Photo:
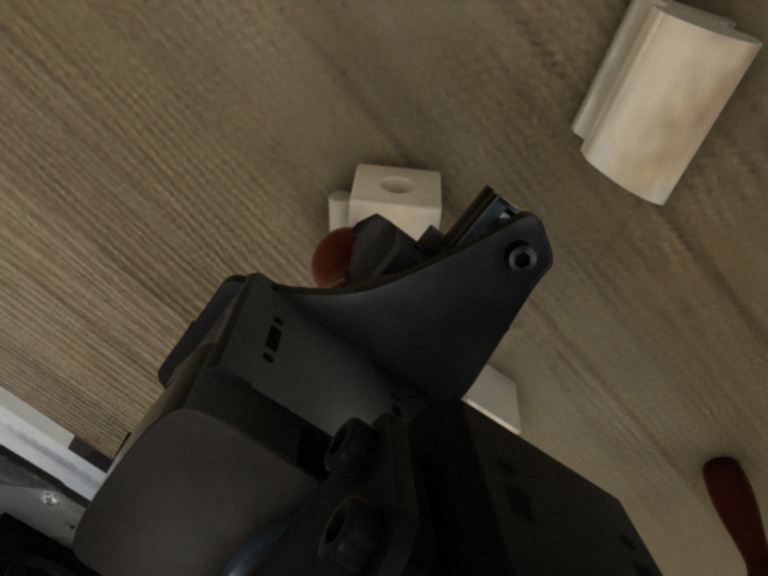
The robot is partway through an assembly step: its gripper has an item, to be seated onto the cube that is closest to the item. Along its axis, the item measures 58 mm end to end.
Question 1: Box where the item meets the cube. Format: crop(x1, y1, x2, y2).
crop(150, 80, 480, 410)
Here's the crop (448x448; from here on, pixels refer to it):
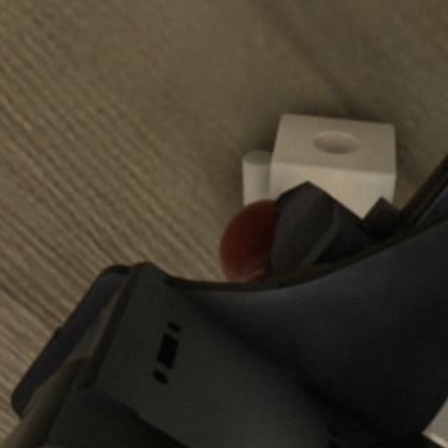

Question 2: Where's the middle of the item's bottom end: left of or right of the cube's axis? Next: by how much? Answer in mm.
left, 13 mm

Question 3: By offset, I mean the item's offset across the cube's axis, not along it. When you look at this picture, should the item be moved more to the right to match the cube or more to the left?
right

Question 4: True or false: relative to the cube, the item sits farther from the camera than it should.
True

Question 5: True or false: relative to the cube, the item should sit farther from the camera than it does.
False

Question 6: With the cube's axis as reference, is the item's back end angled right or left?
right

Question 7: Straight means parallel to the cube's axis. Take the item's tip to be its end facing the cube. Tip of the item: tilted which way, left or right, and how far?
10° to the left

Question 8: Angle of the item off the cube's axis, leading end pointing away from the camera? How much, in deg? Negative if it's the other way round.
14

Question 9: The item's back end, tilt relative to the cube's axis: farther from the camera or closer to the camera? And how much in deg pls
closer, 14°
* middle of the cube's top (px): [327, 221]
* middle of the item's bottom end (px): [268, 242]
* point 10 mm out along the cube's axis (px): [324, 243]
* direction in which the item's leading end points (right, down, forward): [-0.13, -0.41, 0.90]
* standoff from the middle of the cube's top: 10 mm
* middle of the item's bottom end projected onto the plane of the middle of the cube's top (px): [273, 219]
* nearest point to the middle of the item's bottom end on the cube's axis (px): [324, 243]
